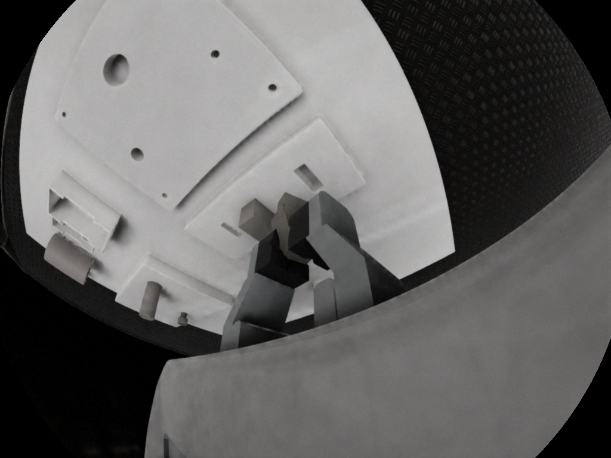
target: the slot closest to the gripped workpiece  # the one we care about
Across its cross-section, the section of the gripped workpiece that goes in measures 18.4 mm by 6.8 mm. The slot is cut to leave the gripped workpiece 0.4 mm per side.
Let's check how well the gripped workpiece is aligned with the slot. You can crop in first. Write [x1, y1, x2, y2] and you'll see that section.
[230, 120, 360, 250]
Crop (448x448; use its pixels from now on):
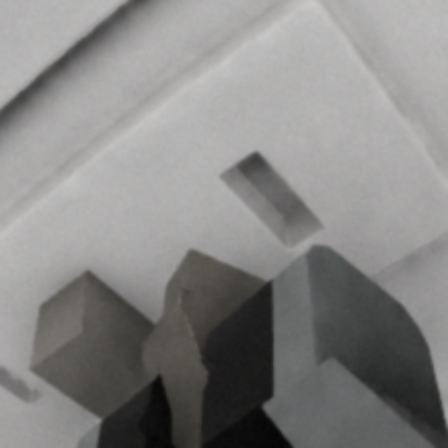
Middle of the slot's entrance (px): x=273, y=203
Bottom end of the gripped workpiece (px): x=244, y=295
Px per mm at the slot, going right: 6.2
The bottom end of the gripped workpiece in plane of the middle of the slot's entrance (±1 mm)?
No
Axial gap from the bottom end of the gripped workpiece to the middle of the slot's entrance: 31 mm
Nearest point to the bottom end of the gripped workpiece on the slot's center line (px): x=297, y=338
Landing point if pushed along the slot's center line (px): x=229, y=163
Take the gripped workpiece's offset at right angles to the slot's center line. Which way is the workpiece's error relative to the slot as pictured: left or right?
Left
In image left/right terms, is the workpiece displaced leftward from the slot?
Yes
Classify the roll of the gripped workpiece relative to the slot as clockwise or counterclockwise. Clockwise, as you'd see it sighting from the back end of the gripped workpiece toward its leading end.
Counterclockwise
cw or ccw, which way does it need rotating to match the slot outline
cw
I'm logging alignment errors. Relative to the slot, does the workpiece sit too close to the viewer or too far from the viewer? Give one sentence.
It sits too close to the viewer.
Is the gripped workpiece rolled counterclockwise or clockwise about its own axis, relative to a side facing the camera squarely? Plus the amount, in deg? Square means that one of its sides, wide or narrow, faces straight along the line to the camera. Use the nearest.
30 degrees clockwise
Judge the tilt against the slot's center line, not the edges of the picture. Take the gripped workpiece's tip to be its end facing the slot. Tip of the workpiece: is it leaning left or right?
Right.
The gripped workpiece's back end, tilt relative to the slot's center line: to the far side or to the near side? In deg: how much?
1 degree to the near side
